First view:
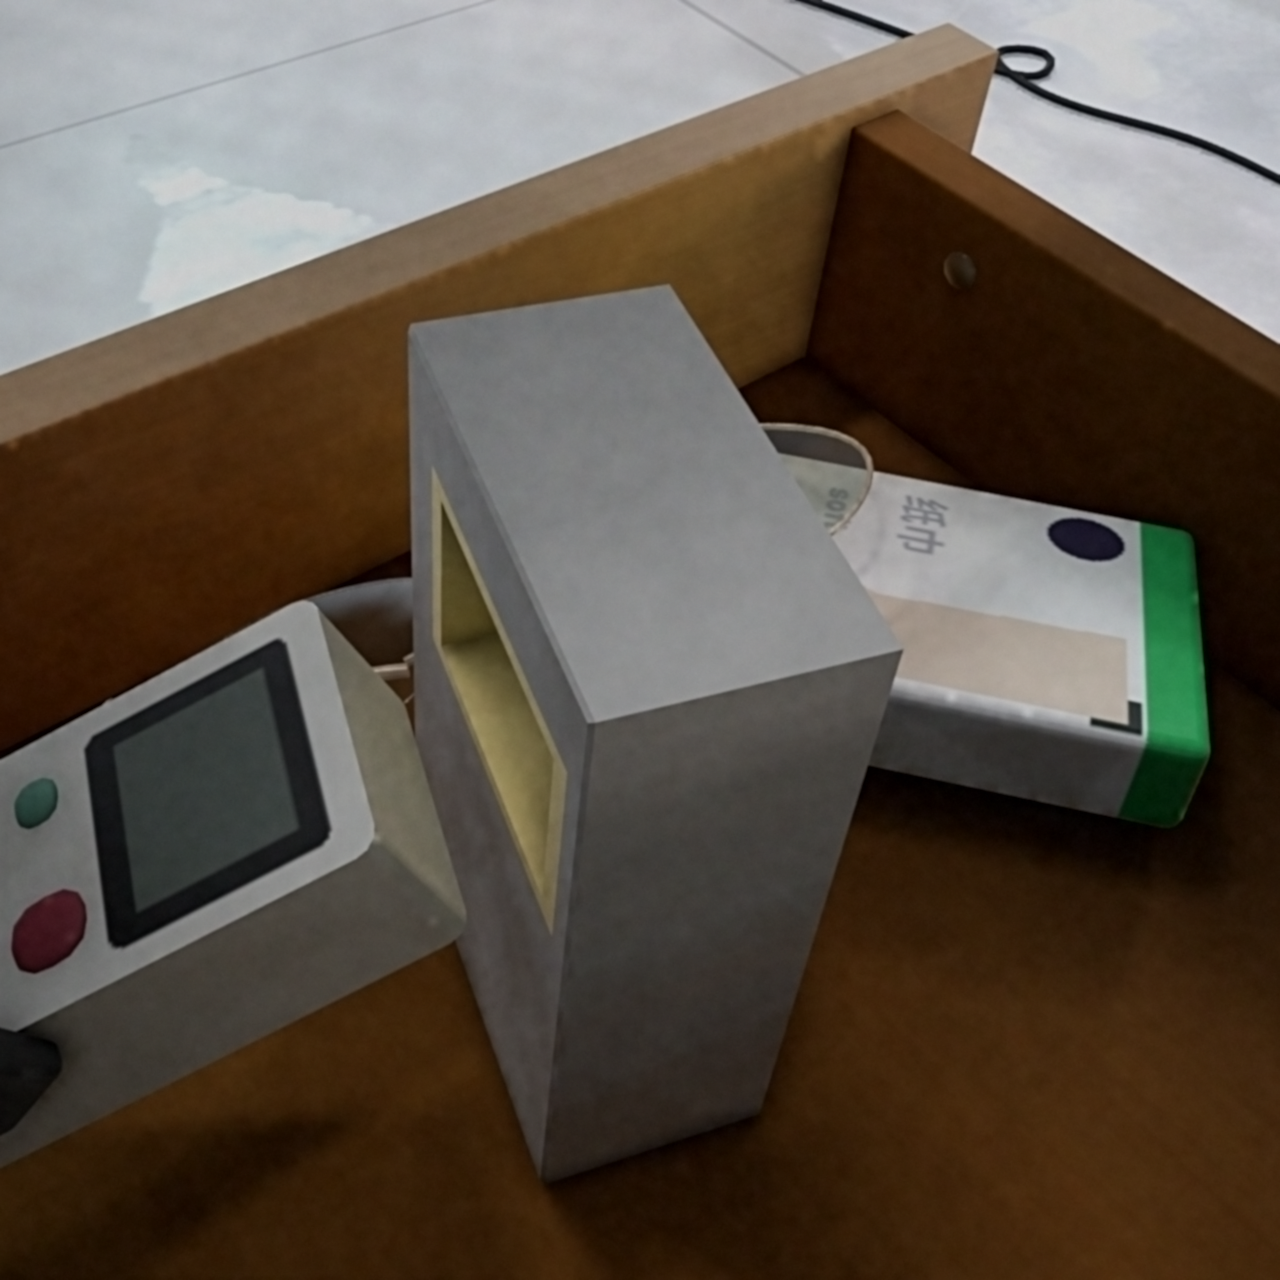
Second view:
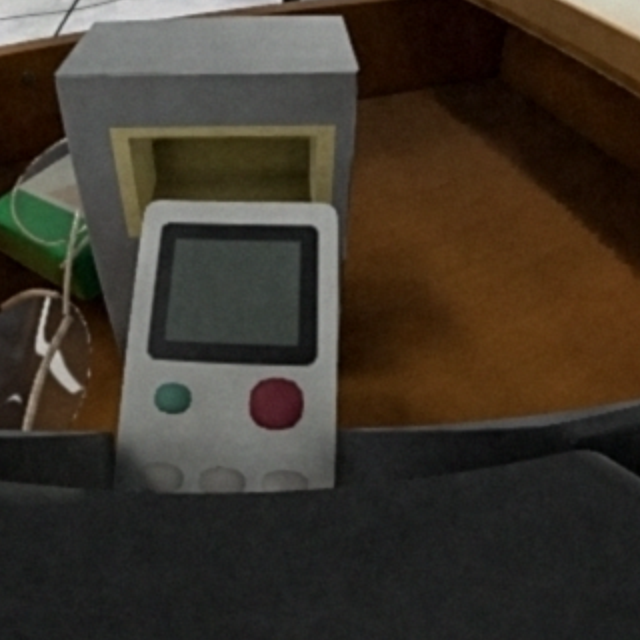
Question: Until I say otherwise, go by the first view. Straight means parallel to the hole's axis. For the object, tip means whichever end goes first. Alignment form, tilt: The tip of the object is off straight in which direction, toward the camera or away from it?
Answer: The tip is off straight by 23° toward the camera.

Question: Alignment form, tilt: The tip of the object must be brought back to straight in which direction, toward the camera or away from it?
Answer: The tip must be brought back 23° away from the camera.

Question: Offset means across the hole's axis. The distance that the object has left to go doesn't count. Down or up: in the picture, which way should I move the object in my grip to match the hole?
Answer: up

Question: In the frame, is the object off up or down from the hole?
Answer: down

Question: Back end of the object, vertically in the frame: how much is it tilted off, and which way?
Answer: 14°, down

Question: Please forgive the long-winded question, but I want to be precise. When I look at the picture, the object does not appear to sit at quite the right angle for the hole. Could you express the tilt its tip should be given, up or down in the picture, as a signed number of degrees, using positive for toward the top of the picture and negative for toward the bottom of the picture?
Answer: -14°

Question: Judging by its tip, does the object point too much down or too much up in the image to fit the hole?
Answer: up

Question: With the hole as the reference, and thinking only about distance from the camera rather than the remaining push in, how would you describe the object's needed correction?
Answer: Further from the camera

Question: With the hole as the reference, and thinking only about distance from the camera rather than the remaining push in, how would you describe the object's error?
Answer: Closer to the camera than the target

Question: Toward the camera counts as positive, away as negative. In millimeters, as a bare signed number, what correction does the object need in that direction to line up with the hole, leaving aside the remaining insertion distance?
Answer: -3
